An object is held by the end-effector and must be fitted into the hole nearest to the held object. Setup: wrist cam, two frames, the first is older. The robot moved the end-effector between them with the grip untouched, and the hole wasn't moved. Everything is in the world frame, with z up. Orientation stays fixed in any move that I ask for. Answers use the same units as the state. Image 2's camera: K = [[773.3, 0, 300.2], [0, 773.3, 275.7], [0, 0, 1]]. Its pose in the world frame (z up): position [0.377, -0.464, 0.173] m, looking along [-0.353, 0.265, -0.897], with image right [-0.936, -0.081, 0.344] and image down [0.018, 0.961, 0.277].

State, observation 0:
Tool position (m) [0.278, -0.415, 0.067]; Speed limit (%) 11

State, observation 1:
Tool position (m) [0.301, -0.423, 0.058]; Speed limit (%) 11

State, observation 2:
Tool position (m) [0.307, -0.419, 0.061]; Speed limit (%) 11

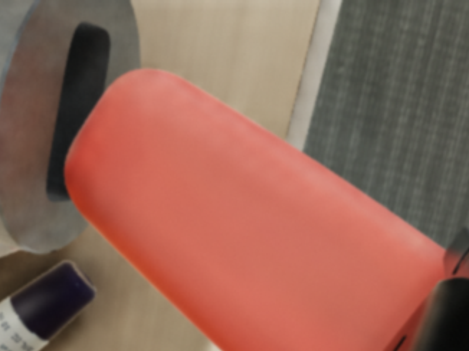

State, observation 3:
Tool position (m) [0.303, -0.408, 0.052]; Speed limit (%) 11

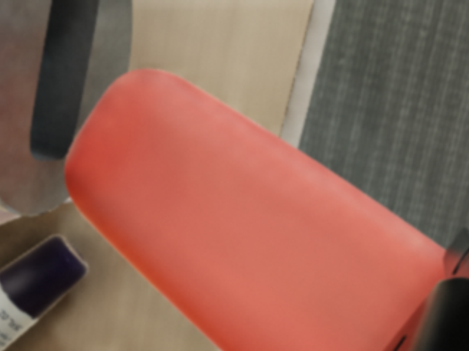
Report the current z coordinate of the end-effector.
0.052
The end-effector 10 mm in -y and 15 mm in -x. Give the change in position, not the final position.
[-0.015, -0.010, 0.000]
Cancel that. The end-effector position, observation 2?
[0.307, -0.419, 0.061]
